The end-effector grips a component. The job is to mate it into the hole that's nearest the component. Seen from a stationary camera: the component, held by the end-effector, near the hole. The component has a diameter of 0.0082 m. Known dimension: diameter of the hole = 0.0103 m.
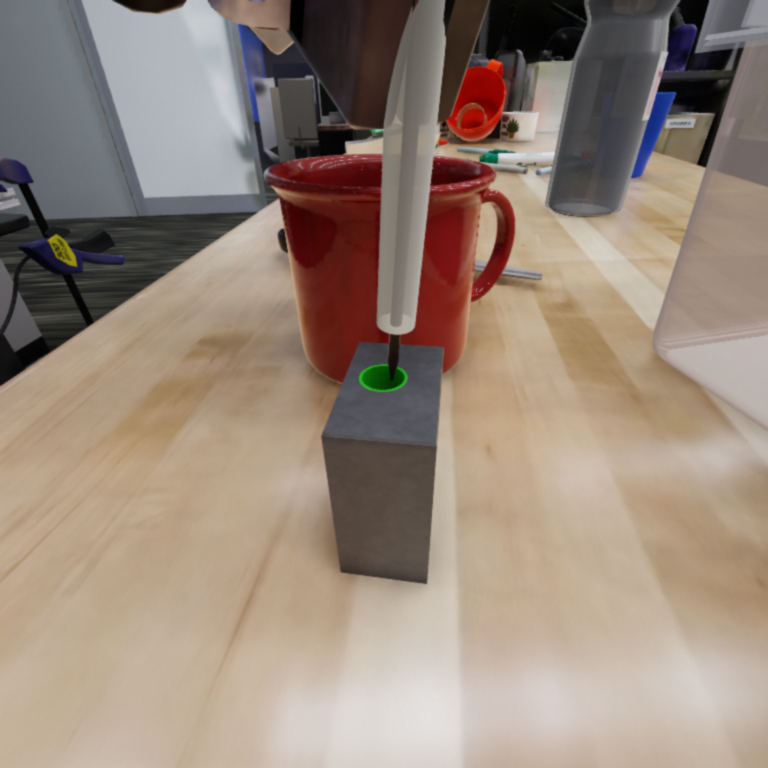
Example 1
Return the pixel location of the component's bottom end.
(391, 380)

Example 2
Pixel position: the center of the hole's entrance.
(383, 377)

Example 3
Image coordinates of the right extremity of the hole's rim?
(404, 377)

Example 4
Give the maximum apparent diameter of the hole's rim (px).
43 px

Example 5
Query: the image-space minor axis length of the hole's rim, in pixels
24 px

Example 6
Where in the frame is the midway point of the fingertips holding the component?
(422, 51)

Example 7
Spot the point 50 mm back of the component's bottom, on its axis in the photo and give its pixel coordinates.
(409, 143)

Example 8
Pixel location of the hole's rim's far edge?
(383, 365)

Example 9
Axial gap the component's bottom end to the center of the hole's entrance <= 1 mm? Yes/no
yes

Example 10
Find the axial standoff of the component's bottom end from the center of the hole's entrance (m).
0.0002 m

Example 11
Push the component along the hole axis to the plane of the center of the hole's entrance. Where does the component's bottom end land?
(391, 380)

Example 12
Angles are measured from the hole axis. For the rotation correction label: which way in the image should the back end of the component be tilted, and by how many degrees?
Left, 4°

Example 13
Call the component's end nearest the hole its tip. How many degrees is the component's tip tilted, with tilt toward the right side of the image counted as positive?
-4°

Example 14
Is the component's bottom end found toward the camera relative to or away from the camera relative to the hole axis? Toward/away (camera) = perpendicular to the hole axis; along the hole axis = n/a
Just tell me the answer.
toward

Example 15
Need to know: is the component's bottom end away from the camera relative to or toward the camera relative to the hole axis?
toward

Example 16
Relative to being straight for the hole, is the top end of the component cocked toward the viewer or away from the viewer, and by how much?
Toward the viewer, 7°

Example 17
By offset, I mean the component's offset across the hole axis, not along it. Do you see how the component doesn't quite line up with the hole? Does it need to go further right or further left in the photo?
It needs to go further left.

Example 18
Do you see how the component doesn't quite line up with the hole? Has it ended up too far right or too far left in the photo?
It's ended up too far right.

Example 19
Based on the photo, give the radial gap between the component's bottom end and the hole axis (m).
0.0025 m
